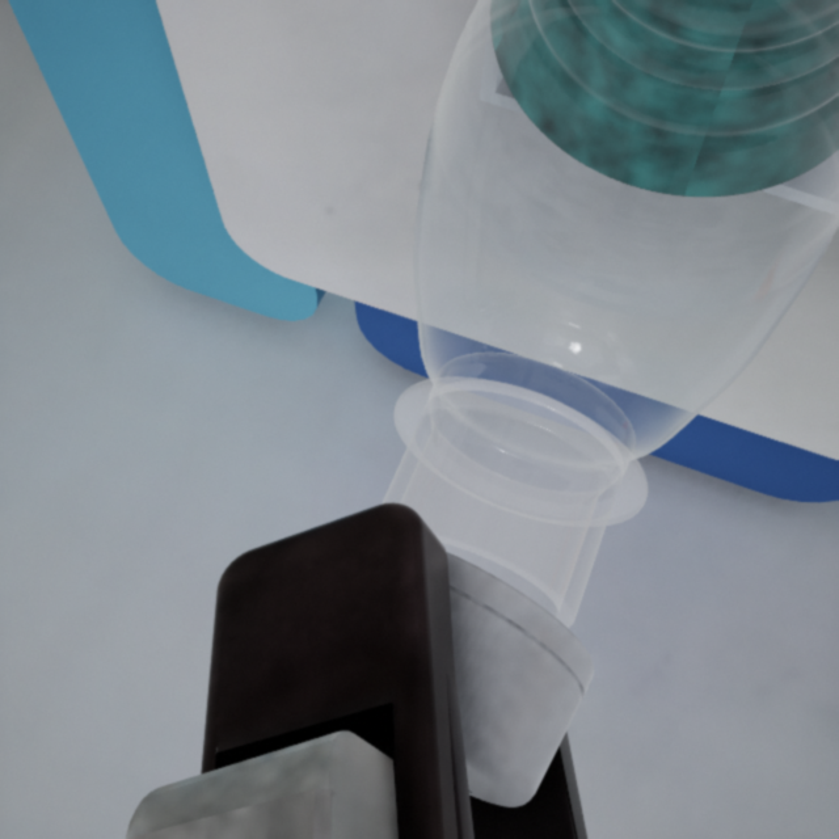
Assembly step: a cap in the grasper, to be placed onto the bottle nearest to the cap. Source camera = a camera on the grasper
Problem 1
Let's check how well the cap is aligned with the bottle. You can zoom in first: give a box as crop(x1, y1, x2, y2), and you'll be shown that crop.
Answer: crop(240, 419, 660, 839)
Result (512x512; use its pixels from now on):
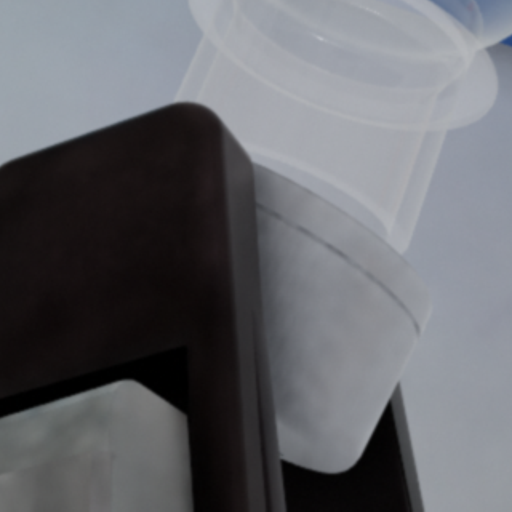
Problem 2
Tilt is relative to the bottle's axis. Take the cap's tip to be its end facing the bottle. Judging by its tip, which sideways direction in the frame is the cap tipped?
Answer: Right
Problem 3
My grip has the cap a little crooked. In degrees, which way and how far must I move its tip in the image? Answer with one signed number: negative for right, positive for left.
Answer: 5.7°
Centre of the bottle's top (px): (276, 201)
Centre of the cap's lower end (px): (269, 228)
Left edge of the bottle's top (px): (150, 150)
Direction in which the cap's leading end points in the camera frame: [0.46, -0.79, 0.40]
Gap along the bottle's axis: 2.6 mm
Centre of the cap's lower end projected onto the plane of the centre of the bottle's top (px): (279, 203)
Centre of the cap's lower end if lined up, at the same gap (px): (266, 226)
